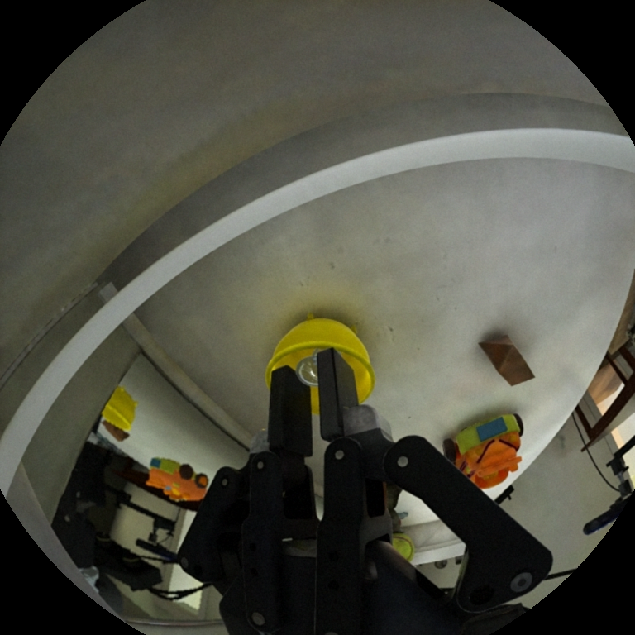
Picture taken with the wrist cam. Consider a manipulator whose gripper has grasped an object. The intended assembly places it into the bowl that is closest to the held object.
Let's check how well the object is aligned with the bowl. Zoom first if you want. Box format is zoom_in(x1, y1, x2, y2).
zoom_in(180, 200, 460, 480)
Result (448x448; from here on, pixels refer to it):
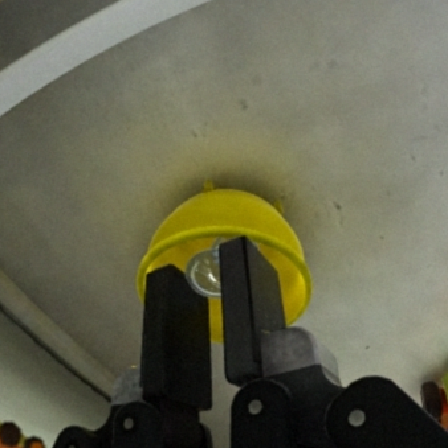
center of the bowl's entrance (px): [223, 297]
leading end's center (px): [219, 264]
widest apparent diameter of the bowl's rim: 162 px
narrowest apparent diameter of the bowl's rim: 102 px
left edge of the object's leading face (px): [187, 264]
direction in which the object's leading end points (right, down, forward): [-0.02, -0.67, 0.74]
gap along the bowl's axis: 3.4 mm
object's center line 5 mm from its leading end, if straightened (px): [219, 277]
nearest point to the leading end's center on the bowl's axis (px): [223, 305]
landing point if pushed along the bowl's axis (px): [220, 256]

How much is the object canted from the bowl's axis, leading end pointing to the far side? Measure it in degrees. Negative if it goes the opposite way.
-6.5

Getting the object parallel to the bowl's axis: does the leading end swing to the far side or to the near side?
far side

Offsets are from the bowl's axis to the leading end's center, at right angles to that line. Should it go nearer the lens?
No

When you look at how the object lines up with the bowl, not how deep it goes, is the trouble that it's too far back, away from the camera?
No
